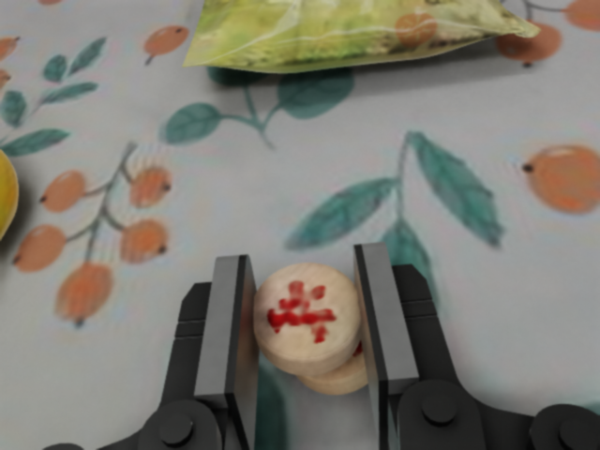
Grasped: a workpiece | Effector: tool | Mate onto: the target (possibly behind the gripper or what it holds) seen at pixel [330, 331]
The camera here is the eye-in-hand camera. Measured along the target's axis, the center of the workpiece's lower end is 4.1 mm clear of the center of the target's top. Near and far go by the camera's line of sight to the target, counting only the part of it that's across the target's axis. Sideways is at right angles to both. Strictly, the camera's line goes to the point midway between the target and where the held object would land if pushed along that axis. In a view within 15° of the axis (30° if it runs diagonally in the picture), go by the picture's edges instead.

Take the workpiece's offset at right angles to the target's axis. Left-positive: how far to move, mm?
-4 mm
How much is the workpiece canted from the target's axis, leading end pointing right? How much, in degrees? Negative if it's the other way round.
-8
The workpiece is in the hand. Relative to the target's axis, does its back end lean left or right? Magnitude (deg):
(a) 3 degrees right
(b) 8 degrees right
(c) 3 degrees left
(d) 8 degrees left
b
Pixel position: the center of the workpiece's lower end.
[309, 327]
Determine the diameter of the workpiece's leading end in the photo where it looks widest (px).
107 px
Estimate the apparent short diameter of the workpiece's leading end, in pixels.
96 px
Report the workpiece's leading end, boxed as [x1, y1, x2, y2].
[256, 282, 363, 378]
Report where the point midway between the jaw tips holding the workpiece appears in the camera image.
[305, 300]
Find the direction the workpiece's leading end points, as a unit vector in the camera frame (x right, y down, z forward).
[0.09, 0.62, 0.78]
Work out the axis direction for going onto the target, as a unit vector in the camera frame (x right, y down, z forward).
[0.24, 0.60, 0.77]
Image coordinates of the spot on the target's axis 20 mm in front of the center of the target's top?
[312, 287]
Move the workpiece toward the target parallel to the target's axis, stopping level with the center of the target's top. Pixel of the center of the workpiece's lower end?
[313, 335]
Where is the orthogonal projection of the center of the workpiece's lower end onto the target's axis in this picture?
[327, 323]
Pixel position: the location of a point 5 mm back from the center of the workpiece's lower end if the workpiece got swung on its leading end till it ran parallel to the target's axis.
[304, 317]
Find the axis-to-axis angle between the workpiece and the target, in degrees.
9 degrees
